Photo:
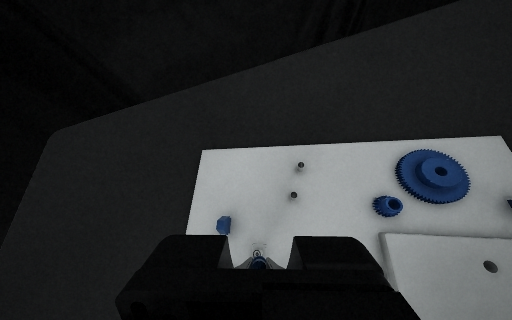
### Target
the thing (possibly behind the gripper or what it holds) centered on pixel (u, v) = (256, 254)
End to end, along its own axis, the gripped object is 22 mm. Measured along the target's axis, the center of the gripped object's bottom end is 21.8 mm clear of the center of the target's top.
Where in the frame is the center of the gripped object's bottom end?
(259, 264)
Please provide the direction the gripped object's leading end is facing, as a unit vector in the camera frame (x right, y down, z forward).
[0.03, 0.31, 0.95]
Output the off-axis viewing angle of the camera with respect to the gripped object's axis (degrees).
15
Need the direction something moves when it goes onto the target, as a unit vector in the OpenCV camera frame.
[0.19, 0.39, 0.90]
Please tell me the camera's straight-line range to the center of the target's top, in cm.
20.1 cm
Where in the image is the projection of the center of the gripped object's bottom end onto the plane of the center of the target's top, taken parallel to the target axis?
(262, 260)
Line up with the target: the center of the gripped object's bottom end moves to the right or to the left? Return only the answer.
Left
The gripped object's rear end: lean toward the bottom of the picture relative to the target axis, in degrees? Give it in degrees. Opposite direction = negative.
5
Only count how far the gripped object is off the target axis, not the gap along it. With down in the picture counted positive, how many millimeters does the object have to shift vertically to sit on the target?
-5.2 mm
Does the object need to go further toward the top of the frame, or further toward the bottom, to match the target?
Further toward the top
